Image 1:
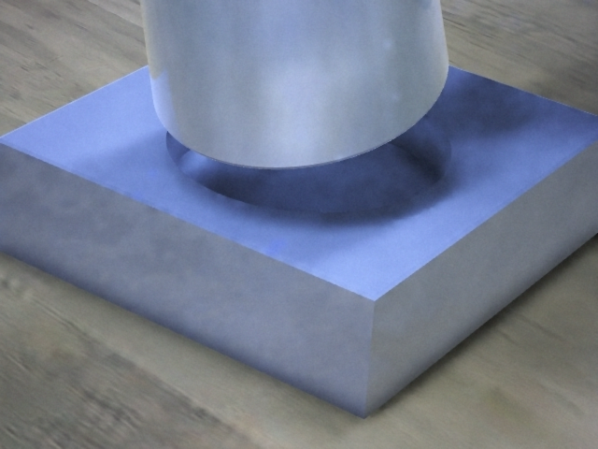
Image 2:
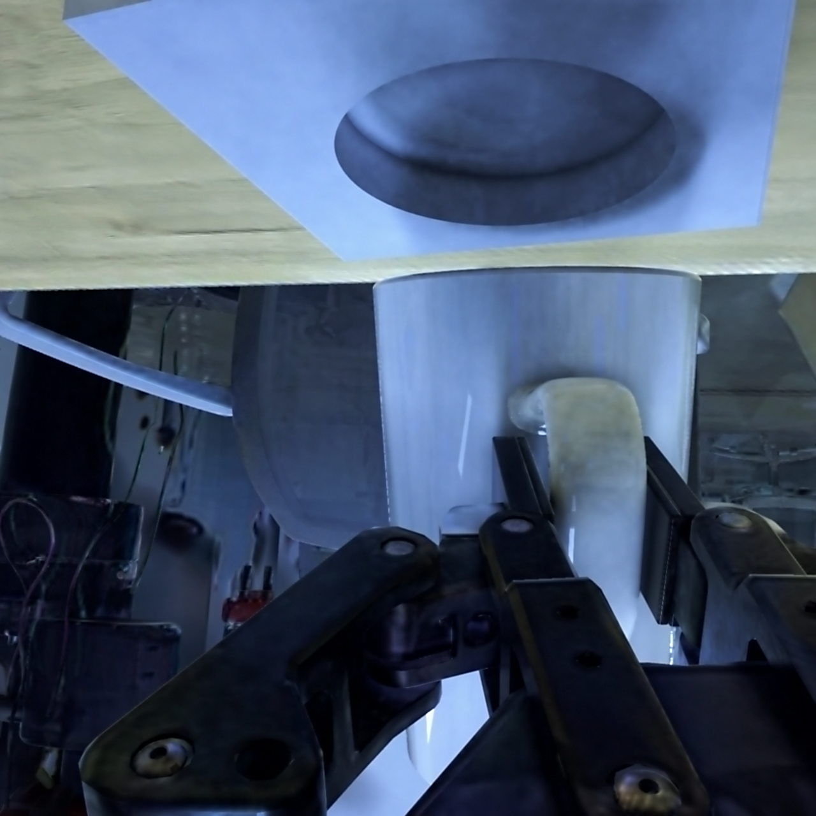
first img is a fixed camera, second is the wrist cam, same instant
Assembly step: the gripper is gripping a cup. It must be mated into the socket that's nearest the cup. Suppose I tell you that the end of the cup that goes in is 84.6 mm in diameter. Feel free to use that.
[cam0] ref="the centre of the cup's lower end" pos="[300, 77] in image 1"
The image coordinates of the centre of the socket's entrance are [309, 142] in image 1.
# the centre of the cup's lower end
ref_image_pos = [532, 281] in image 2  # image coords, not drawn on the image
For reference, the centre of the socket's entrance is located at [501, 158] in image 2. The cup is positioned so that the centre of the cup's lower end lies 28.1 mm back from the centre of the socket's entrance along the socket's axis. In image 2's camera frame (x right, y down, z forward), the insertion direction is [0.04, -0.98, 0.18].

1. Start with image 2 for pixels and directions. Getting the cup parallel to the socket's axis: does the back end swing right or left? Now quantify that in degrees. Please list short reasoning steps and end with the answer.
Leading end at [532, 281]
30 mm back along its center line: [532, 395]
If it were straight, that would be at [530, 393]
The difference has a component of 2.8 px right
At about 3.88 px/mm, that's 2.8 / 3.88 = 0.7 mm
Its back end leans asin(0.7 / 30) = 1° that way, so its leading end points left
So: left, 1 degree
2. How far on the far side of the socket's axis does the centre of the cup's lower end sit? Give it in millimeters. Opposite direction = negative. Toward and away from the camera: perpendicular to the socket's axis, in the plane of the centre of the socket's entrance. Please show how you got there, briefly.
Image 2: leading end at [532, 281], socket at [501, 158]
Image 1: leading end at [300, 77], socket at [309, 142]
Let g be the gap along the axis, d the offset away from image 2's camera, and s the offset to the right in image 2
s ≈ 8.7 mm
In image 2 it looks 31.0 mm out along the axis: 0.89 g + 0.46 d - 0.01 s = 31.0
In image 1 it looks 18.0 mm out along the axis: 0.89 g - 0.31 d - 0.33 s = 18.0
Solving: g = 28.1 mm, d = 13.3 mm
So: 13.3
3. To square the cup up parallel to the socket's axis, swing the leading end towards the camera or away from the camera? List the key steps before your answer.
If it were straight, the cup would be seen about 71° from end-on
It's seen about 85° from end-on
Its back end leans 85 - 71 = 14° away from the camera, so its leading end points towards the camera
So: away
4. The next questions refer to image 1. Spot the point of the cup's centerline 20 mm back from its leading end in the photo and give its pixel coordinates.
[292, 19]
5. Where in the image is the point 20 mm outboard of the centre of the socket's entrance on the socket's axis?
[313, 81]
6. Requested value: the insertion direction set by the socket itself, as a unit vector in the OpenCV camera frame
[-0.06, 0.87, 0.50]
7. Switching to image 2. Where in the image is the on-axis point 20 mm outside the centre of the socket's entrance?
[499, 233]
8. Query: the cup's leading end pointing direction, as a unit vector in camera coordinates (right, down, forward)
[-0.01, -1.00, -0.07]
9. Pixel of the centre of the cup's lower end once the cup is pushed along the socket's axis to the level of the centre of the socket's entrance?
[534, 181]
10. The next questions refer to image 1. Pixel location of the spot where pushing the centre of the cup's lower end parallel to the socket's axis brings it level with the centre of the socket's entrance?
[295, 165]
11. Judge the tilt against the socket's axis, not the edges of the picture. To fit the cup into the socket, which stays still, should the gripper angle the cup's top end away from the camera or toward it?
Angle the top end 11 degrees away from the camera.
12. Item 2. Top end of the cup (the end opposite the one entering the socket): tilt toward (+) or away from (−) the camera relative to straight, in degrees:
11°
